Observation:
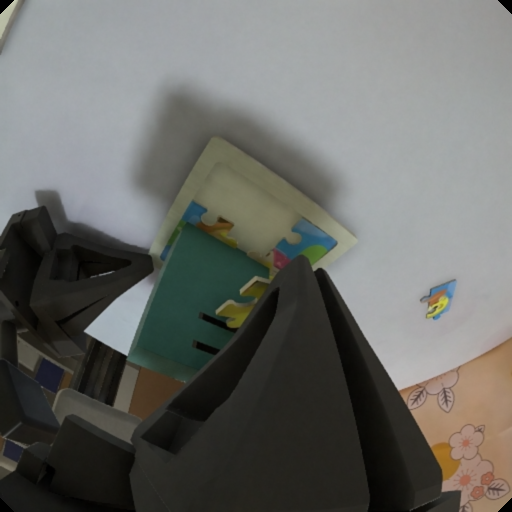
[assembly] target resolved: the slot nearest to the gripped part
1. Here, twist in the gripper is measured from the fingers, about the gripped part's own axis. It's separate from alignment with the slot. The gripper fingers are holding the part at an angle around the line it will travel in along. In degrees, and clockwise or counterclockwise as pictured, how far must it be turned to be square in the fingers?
25 degrees, clockwise

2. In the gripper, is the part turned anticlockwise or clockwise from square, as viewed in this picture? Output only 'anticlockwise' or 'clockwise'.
anticlockwise

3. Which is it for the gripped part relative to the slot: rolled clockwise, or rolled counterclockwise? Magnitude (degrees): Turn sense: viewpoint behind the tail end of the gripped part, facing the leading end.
16° counterclockwise

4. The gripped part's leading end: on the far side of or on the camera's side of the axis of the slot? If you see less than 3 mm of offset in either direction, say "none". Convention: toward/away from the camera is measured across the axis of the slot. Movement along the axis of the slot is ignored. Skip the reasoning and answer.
none

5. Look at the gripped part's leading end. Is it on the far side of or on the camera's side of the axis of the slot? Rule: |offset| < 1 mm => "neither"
neither
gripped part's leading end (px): (231, 325)
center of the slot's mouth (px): (230, 327)
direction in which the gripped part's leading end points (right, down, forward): [-0.60, 0.57, 0.56]
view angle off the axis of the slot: 40°
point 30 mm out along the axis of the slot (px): (268, 300)
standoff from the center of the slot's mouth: 1.2 mm
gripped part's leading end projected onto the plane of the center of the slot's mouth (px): (229, 326)
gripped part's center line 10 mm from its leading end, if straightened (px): (242, 317)
